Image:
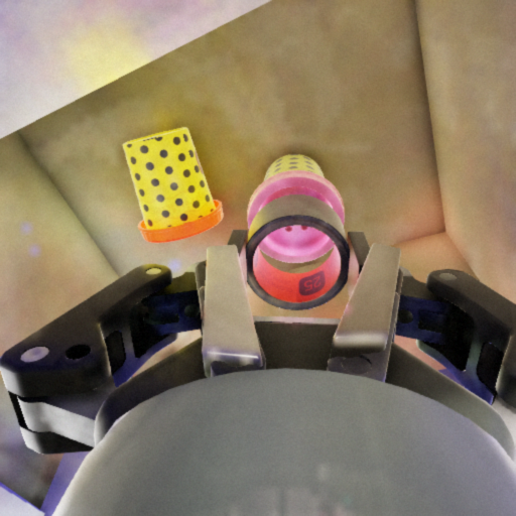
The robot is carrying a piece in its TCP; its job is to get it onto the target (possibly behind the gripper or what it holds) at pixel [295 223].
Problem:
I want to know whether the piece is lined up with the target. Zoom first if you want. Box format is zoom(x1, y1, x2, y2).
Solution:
zoom(190, 120, 380, 310)
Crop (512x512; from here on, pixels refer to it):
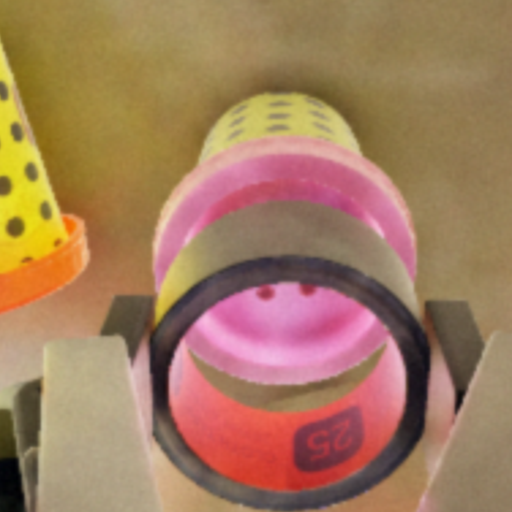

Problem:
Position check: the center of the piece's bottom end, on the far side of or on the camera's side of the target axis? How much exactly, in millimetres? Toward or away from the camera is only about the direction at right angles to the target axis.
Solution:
Camera's side, 0.8 mm

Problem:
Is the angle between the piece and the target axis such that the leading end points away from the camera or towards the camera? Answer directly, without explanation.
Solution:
Away

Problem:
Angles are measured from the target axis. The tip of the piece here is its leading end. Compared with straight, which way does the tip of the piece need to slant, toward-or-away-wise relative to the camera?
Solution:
Toward the camera

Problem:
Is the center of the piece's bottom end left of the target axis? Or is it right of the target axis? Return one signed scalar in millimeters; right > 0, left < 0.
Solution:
-0.1
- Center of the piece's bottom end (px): [285, 322]
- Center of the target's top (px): [284, 279]
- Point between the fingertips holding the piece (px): [285, 351]
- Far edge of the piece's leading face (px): [289, 433]
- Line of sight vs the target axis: 28°
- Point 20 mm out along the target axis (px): [286, 332]
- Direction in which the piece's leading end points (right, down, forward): [0.08, -0.46, 0.88]
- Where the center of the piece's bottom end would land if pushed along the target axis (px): [283, 275]
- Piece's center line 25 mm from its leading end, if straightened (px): [288, 401]
